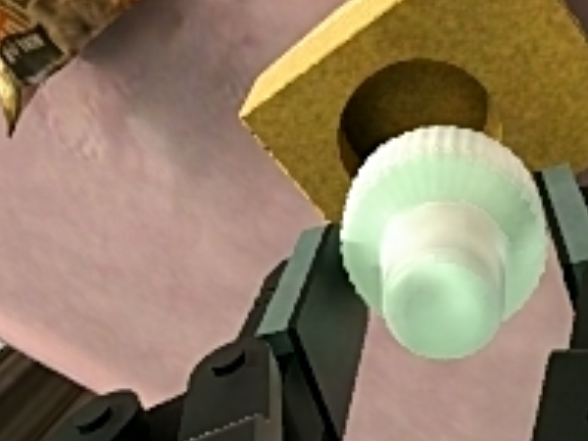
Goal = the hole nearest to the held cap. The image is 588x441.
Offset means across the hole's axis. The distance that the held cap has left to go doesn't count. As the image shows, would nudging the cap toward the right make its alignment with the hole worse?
Yes
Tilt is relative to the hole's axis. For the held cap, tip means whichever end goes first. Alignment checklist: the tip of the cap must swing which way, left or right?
left
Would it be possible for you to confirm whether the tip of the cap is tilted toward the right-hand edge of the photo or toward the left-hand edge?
It is tilted toward the right-hand edge.
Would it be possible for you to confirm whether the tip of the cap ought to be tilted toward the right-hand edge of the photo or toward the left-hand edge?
It ought to be tilted toward the left-hand edge.
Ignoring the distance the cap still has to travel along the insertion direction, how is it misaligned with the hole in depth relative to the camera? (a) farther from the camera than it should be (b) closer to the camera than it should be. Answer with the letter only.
a
